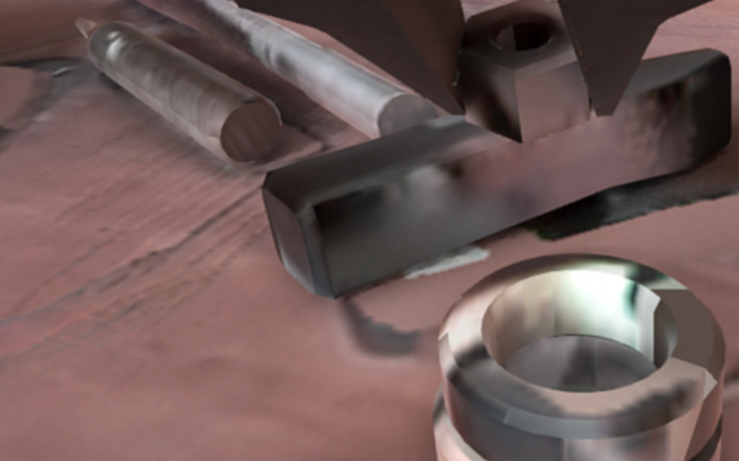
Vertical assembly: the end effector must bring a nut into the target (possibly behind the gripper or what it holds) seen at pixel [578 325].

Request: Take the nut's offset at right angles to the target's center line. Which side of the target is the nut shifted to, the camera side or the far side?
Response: The camera side, 3.1 mm.
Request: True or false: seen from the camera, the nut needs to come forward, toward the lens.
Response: False
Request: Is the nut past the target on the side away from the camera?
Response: No
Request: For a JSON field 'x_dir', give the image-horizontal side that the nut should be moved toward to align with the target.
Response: right
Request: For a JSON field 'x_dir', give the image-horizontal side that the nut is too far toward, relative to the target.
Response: left
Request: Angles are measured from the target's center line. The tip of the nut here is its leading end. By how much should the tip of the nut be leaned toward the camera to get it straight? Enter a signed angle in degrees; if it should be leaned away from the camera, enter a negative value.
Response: 15°
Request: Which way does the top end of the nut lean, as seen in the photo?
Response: Left
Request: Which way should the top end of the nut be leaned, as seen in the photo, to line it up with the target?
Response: Right
